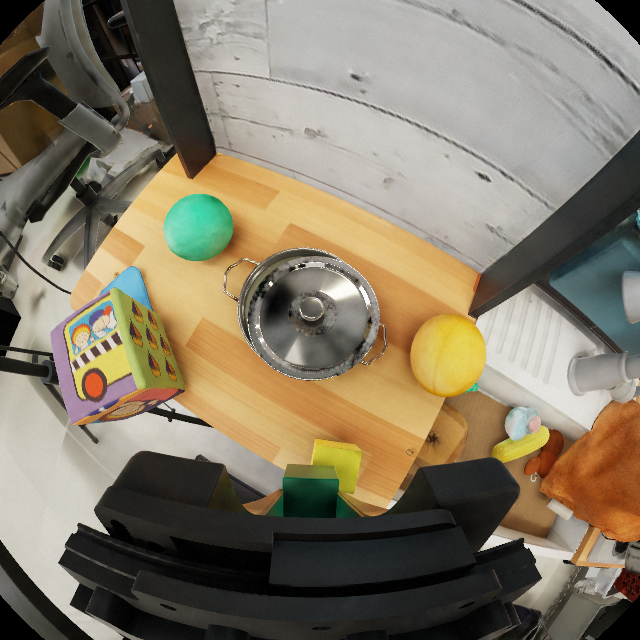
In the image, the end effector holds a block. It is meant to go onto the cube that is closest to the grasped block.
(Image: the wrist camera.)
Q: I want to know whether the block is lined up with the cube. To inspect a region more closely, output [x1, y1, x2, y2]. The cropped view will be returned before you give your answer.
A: [210, 370, 400, 560]
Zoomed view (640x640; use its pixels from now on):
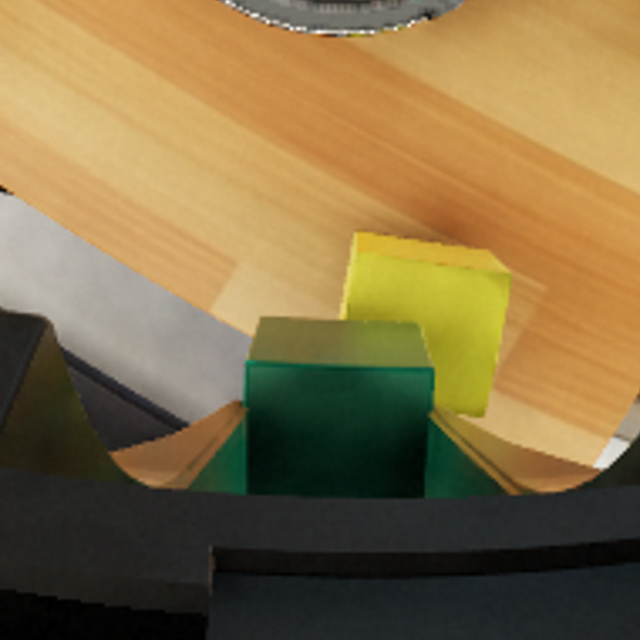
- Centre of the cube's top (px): [422, 338]
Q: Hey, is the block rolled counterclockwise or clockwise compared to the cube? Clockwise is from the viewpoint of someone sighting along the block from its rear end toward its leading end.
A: Counterclockwise
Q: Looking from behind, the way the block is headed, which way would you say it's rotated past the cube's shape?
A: Counterclockwise.
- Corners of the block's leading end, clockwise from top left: [259, 314], [420, 320], [412, 463], [254, 457]
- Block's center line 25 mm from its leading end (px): [336, 441]
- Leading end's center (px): [336, 391]
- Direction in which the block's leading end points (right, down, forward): [-0.03, 0.23, 0.97]
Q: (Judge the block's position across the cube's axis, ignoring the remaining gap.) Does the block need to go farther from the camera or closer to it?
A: Closer to the camera, by 7.7 mm.
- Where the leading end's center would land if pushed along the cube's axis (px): [337, 385]
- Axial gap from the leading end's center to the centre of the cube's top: 4.0 mm
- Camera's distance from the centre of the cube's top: 18.9 cm
